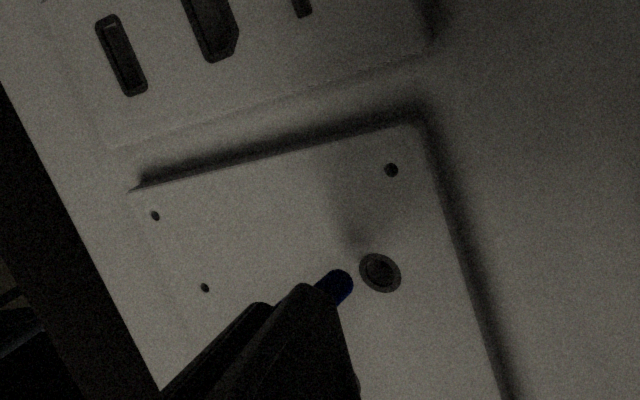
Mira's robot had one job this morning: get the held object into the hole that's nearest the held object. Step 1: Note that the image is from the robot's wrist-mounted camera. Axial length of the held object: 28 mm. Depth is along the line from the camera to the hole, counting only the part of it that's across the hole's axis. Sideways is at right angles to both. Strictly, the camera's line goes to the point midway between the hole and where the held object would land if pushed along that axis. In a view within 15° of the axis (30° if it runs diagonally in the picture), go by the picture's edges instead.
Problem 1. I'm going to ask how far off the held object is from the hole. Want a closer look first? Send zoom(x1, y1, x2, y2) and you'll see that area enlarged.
zoom(320, 200, 440, 320)
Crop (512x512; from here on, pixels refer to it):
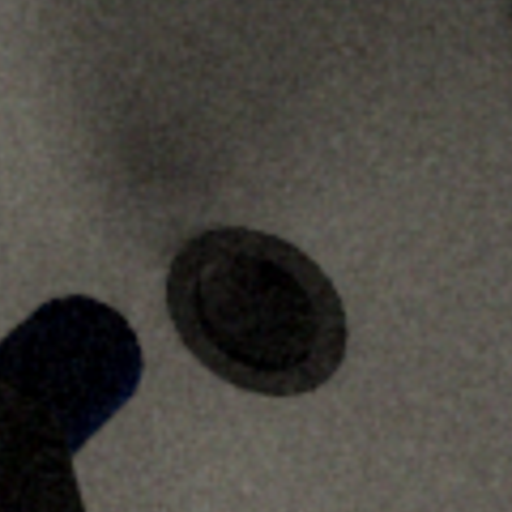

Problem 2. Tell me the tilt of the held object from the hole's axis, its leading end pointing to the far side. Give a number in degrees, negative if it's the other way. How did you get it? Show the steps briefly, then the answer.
Leading end at (84, 352)
10 mm back along its center line: (21, 410)
If it were straight, that would be at (14, 439)
The difference has a component of 24.1 px to the near side
At about 11.84 px/mm, that's 24.1 / 11.84 = 2.0 mm
Its back end leans asin(2.0 / 10) = 12° that way, so its leading end points to the far side
Final answer: +12

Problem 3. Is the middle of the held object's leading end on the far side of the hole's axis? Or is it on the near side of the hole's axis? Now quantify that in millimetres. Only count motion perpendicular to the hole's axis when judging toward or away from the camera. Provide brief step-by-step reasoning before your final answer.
Leading end at (84, 352), hole at (255, 313)
Gap along the axis ≈ 9.0 mm
Pushed straight in, it lands at (141, 282)
Its miss has a component of 45.6 px to the far side
Scale that way ≈ 11.59 px/mm
Offset = 45.6 / 11.59 = 3.9 mm
Final answer: far side, 3.9 mm

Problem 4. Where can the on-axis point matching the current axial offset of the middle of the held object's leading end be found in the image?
(201, 386)
